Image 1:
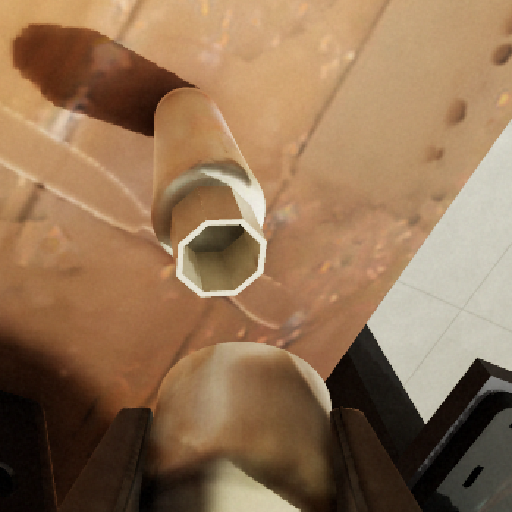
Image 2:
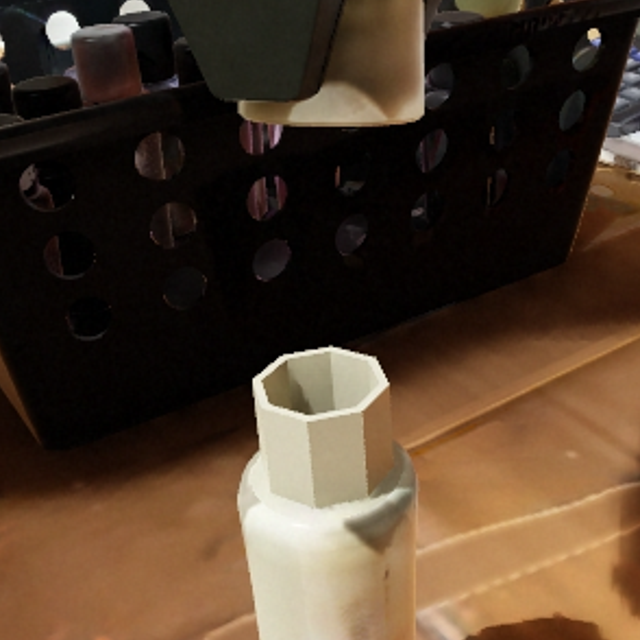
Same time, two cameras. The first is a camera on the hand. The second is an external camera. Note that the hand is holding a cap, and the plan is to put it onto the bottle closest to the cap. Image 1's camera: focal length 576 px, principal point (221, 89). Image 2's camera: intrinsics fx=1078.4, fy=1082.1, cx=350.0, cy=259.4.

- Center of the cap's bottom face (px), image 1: (243, 401)
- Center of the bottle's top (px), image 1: (221, 258)
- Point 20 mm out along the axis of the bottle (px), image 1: (237, 316)
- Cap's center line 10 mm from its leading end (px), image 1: (240, 460)
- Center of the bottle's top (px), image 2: (320, 381)
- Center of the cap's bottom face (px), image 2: (332, 120)
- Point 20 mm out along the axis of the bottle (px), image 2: (311, 271)
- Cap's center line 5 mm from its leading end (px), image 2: (331, 85)
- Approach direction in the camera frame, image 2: [0.06, 0.90, 0.43]
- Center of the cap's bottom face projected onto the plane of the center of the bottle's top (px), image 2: (350, 374)
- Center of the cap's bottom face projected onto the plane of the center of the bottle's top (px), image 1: (205, 247)

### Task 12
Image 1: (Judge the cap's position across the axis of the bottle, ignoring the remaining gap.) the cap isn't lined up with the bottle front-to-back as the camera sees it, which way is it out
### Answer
forward, toward the camera

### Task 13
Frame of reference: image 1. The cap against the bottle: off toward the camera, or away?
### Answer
toward the camera

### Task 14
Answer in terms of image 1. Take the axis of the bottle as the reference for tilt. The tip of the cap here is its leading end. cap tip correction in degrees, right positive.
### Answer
-15

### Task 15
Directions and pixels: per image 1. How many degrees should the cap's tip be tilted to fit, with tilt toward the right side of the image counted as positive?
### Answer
-15°
